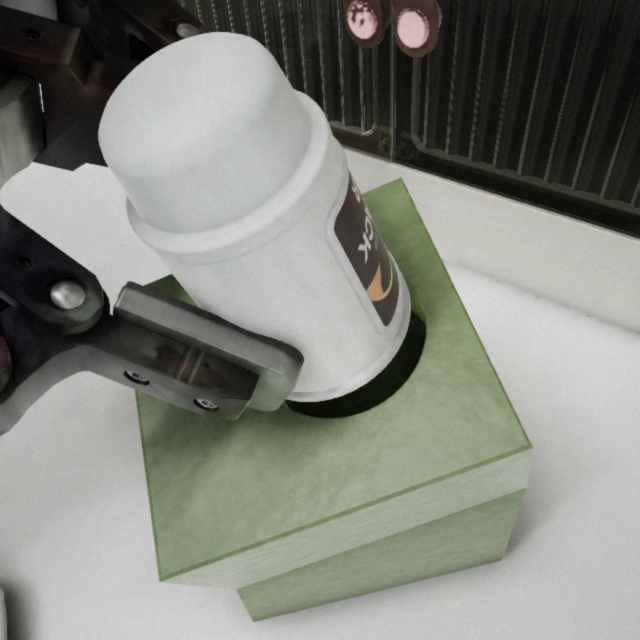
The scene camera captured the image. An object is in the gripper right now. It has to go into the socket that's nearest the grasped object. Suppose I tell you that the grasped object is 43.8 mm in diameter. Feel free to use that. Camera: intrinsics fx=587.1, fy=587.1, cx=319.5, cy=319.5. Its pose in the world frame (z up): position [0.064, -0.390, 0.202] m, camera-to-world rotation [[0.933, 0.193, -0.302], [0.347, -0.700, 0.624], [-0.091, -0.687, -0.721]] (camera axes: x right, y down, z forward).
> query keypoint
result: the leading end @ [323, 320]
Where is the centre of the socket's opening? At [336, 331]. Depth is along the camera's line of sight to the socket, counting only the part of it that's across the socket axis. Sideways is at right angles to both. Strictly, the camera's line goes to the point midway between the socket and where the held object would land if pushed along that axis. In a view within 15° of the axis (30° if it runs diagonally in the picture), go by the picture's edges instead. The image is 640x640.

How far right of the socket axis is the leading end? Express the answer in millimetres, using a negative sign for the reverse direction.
-1.3
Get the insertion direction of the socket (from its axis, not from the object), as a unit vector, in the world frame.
[0.08, 0.33, -0.94]
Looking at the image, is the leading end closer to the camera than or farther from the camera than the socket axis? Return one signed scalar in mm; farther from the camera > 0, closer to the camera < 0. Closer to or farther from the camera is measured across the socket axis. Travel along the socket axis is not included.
1.7
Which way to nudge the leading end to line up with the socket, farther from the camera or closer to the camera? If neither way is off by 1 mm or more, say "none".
Closer
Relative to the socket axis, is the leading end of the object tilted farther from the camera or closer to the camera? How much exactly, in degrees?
6° closer
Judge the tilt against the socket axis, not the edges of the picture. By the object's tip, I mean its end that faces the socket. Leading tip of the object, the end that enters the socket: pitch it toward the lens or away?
Away
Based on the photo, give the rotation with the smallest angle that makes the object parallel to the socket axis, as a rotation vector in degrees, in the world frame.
[3, 5, 2]
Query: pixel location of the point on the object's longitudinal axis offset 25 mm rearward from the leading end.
[282, 260]
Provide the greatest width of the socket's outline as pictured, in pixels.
179
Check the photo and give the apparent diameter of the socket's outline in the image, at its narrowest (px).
156
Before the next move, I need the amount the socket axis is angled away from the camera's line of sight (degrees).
29
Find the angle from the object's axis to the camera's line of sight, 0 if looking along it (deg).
37
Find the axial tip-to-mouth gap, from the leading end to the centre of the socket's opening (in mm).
5.0
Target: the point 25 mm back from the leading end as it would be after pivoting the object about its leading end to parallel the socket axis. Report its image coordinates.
[290, 267]
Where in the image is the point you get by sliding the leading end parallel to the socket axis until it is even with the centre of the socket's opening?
[328, 328]
